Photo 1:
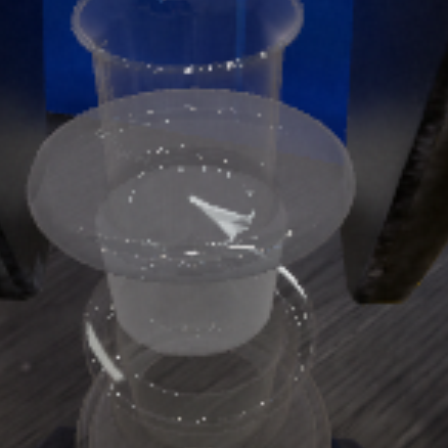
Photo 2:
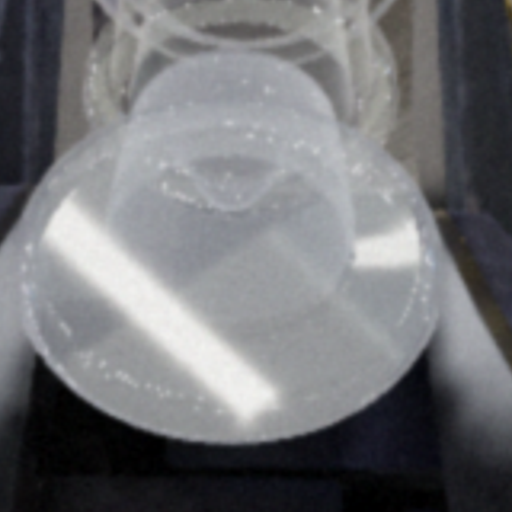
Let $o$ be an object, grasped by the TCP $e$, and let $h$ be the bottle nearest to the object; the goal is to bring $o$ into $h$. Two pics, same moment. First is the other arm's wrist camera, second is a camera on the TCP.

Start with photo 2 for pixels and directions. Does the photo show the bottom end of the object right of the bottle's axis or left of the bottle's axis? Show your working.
Leading end at (233, 134), bottle at (240, 109)
Gap along the axis ≈ 4.0 mm
Pushed straight in, it lands at (234, 106)
Its miss has a component of 6.8 px left
Scale that way ≈ 9.56 px/mm
Offset = 6.8 / 9.56 = 0.7 mm
=> Left
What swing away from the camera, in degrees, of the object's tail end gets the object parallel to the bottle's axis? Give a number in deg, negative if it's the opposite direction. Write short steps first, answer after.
If it were straight, the object would be seen about 47° from end-on
It's seen about 38° from end-on
Its tail end leans 47 - 38 = 9° towards the camera, so its leading end points away from the camera
=> +9
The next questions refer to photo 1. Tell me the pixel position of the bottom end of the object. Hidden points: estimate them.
(193, 299)
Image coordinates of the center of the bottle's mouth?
(198, 320)
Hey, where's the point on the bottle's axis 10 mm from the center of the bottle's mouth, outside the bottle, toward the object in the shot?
(197, 272)
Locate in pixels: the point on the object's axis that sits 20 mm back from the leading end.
(190, 173)
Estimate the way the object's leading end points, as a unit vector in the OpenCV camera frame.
[-0.03, 0.71, 0.70]
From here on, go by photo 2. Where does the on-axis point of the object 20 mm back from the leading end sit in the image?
(228, 274)
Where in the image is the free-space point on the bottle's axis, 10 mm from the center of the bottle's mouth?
(239, 183)
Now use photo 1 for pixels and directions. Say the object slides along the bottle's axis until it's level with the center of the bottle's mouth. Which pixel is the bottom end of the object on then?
(193, 317)
